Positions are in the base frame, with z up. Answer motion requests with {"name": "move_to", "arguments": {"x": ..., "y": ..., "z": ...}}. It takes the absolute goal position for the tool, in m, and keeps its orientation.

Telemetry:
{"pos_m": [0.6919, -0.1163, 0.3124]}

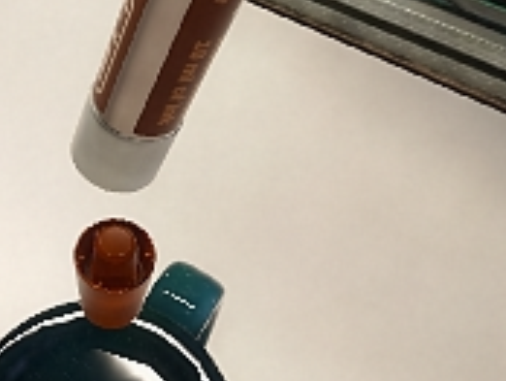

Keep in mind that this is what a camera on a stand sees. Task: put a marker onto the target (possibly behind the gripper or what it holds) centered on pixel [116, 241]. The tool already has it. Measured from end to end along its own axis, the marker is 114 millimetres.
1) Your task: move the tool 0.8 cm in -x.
{"name": "move_to", "arguments": {"x": 0.6839, "y": -0.1163, "z": 0.3124}}
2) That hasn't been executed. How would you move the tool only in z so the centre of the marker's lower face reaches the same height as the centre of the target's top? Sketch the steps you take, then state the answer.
Now at [0.6919, -0.1163, 0.3124]
Move by [0.0000, 0.0000, -0.0220]
x: 0.6919 + 0.0000 = 0.6919
y: -0.1163 + 0.0000 = -0.1163
z: 0.3124 - 0.0220 = 0.2904
Final answer: {"name": "move_to", "arguments": {"x": 0.6919, "y": -0.1163, "z": 0.2904}}
